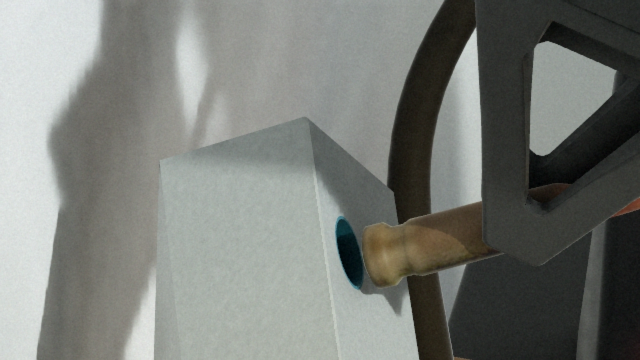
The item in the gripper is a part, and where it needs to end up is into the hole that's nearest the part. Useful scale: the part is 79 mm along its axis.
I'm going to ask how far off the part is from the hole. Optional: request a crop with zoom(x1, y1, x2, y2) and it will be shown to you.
zoom(300, 150, 510, 360)
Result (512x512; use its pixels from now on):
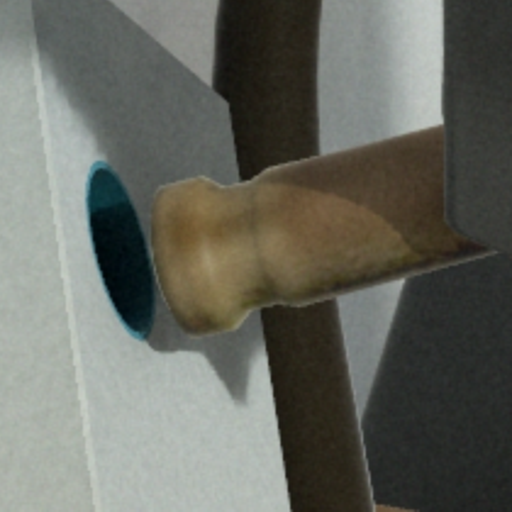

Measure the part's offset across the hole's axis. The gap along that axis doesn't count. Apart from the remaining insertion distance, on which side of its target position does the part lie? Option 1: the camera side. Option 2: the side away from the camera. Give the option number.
2

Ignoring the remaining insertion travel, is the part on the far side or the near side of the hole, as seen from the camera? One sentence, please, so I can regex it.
It is on the far side.

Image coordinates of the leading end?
(168, 264)

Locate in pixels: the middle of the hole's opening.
(120, 250)

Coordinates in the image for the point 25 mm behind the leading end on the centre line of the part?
(411, 202)

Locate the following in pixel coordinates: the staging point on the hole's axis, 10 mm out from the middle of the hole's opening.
(216, 223)

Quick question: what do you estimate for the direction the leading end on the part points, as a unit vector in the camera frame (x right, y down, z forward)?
[-0.91, 0.25, 0.32]

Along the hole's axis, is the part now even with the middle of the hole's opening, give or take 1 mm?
no

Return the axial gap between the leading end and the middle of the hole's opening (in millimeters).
3.9 mm

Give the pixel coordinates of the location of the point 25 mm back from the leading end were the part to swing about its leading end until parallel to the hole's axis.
(410, 197)

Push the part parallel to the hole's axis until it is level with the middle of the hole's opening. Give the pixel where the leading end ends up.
(131, 274)

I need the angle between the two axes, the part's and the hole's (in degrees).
1°
